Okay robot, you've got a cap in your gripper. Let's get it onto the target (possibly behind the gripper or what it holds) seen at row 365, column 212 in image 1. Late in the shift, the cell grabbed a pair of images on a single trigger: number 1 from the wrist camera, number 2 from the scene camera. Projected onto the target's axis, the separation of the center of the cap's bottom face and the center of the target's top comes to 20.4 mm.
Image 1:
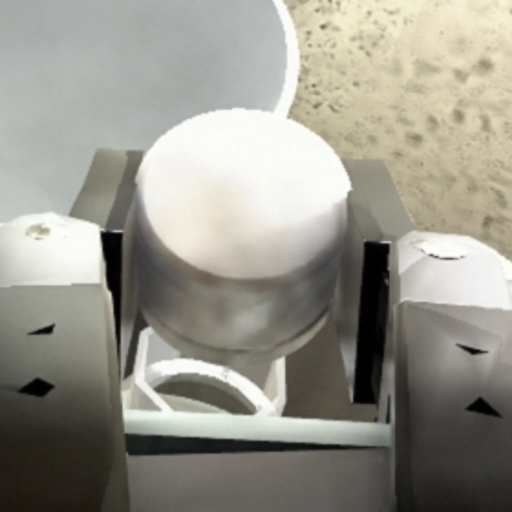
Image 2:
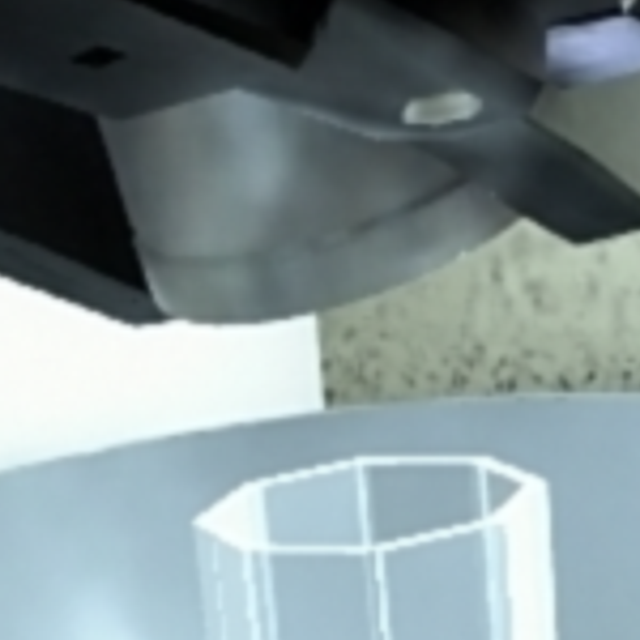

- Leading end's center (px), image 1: [235, 270]
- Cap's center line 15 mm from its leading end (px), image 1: [240, 219]
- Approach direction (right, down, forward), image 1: [-0.16, 0.77, 0.62]
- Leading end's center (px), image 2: [358, 219]
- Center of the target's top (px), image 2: [369, 500]
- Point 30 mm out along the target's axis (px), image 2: [335, 86]
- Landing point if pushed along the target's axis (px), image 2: [380, 492]
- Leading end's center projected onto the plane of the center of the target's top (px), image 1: [213, 355]

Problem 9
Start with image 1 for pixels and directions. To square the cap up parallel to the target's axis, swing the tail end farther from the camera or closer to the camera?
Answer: Farther

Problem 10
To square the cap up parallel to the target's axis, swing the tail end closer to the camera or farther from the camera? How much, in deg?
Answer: 16° farther

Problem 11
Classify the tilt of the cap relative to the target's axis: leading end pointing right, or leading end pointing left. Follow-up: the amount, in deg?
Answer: 5° right

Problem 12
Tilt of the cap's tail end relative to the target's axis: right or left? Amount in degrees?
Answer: 5° left

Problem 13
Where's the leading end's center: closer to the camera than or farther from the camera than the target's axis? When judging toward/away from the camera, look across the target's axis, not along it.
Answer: Farther

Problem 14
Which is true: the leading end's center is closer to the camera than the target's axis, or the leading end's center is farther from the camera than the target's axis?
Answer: Farther
